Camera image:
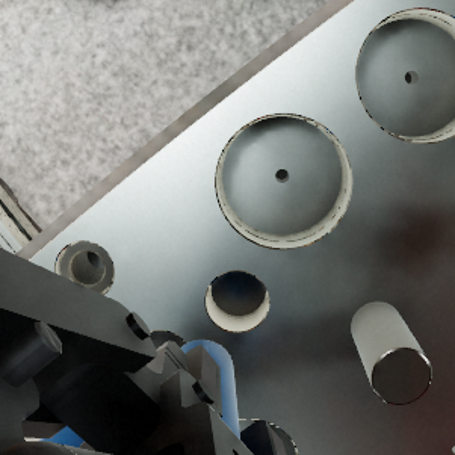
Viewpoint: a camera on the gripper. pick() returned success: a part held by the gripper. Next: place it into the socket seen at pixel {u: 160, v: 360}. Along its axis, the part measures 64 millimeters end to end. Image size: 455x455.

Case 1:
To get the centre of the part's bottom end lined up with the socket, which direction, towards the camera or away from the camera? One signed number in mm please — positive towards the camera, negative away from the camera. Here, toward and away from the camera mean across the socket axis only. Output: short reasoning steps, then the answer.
Leading end at (202,368), socket at (160,360)
Gap along the axis ≈ 10.2 mm
Pushed straight in, it lands at (204,357)
Its miss has a component of 15.8 px towards the camera
Scale that way ≈ 3.1 px/mm
Offset = 15.8 / 3.1 = 5.1 mm
Answer: -5.1
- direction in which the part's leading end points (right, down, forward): [-0.06, -0.22, 0.97]
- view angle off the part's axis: 19 deg
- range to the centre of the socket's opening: 23.8 cm
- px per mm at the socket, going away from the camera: 3.1
